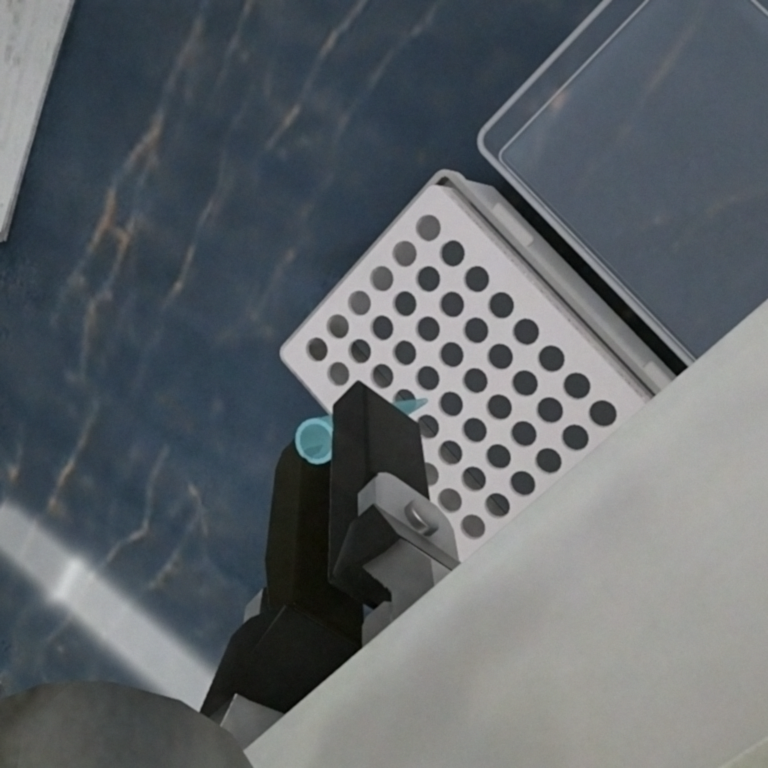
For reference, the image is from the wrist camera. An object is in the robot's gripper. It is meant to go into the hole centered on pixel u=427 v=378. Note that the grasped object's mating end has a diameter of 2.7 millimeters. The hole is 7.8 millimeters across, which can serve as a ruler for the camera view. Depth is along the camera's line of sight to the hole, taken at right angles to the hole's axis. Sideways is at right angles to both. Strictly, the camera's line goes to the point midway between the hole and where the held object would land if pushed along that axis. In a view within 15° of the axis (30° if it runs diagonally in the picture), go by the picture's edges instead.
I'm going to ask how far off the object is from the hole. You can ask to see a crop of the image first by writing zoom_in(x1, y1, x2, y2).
zoom_in(360, 320, 490, 450)
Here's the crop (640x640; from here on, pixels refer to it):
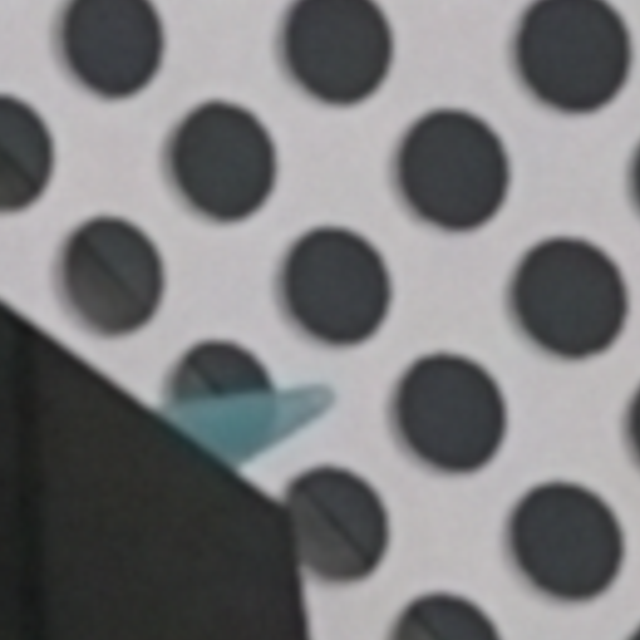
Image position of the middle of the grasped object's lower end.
(323, 397)
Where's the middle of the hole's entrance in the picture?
(330, 288)
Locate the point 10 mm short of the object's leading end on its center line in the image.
(263, 419)
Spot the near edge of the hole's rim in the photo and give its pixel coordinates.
(385, 264)
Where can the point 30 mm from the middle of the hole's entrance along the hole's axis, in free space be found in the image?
(144, 362)
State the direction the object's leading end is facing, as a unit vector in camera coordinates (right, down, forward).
[0.37, -0.10, 0.92]
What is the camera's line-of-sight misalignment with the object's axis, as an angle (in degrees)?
20
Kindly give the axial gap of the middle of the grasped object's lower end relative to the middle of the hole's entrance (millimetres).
19.7
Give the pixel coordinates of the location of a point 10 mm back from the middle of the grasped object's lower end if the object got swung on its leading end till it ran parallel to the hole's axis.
(260, 427)
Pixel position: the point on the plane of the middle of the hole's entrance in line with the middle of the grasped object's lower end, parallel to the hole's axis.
(434, 346)
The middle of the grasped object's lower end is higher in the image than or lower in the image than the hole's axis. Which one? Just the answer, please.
Lower
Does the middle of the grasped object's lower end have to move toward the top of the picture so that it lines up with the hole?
Yes
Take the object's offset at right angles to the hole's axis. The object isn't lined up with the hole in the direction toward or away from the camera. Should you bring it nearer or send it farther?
Farther
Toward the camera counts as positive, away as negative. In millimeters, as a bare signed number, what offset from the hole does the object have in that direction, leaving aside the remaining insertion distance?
4.7
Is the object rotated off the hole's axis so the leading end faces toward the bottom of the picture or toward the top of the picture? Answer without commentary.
Down
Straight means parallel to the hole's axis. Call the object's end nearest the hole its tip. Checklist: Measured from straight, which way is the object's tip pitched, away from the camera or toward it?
The tip is pitched 2° away from the camera.
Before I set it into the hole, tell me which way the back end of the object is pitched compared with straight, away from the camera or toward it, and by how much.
Toward the camera by 2°
